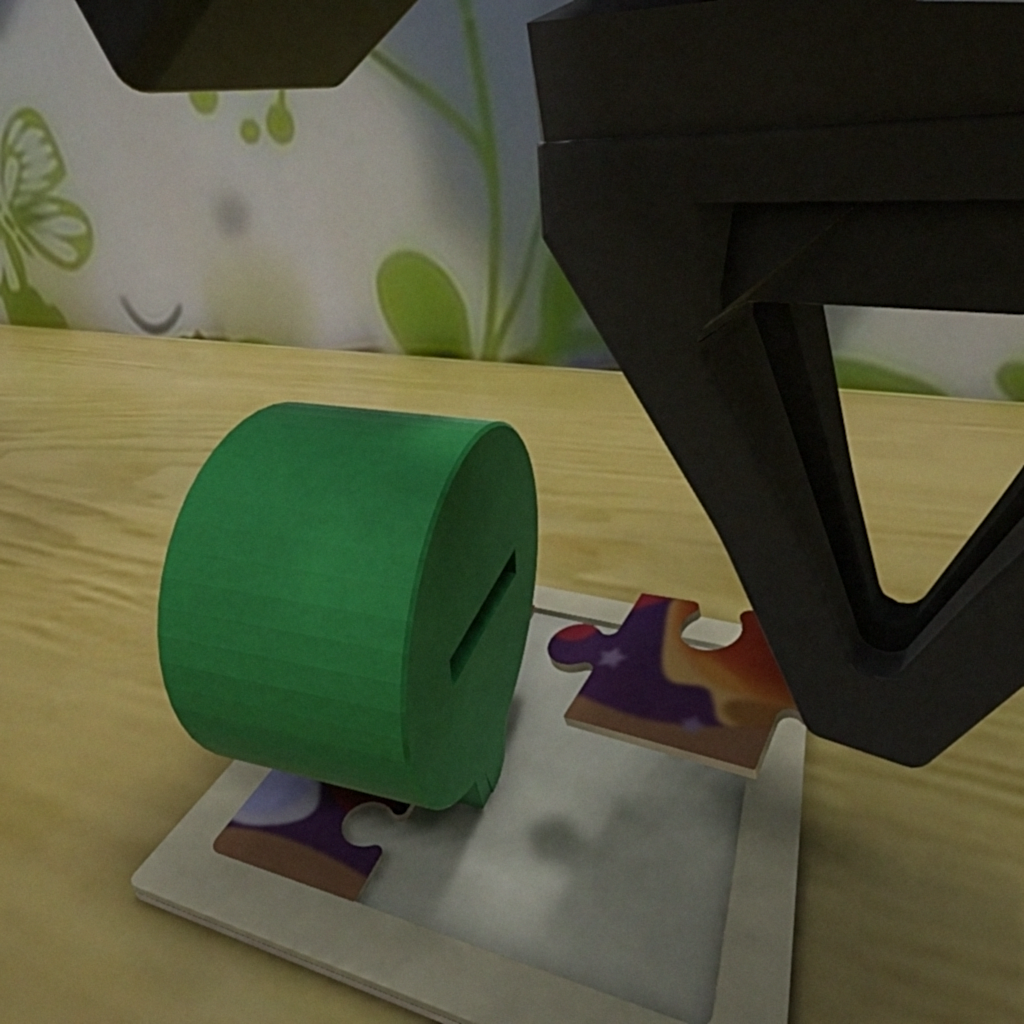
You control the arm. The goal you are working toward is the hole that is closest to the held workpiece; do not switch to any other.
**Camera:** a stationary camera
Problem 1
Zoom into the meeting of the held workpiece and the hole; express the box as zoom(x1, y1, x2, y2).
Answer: zoom(360, 390, 920, 950)
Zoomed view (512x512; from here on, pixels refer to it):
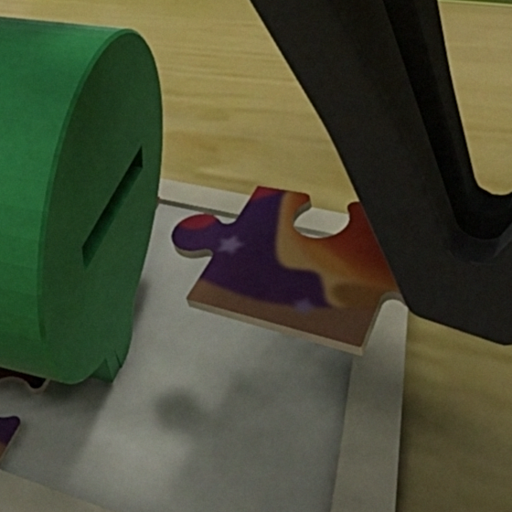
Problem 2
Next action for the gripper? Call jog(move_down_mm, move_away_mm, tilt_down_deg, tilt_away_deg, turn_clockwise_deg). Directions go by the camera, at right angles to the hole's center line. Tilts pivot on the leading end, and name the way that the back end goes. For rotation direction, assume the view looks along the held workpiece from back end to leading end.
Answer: jog(-3.2, -3.2, -2, 19, 8)
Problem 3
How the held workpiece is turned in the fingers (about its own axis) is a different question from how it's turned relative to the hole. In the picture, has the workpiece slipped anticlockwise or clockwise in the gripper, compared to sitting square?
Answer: anticlockwise
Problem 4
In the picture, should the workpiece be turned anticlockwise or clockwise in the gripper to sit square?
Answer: clockwise
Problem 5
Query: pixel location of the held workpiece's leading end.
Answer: (175, 230)
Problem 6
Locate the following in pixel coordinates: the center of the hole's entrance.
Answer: (115, 202)
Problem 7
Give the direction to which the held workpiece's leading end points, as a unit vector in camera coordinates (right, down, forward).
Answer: [-0.81, -0.08, 0.58]
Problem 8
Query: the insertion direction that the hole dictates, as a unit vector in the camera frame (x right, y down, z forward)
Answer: [-0.95, -0.12, 0.28]
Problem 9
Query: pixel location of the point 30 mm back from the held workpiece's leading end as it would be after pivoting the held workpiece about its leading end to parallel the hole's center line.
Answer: (340, 260)
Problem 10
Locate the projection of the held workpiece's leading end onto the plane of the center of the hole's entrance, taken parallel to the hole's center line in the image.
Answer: (117, 220)
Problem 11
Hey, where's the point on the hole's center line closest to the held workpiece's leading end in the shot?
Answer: (175, 212)
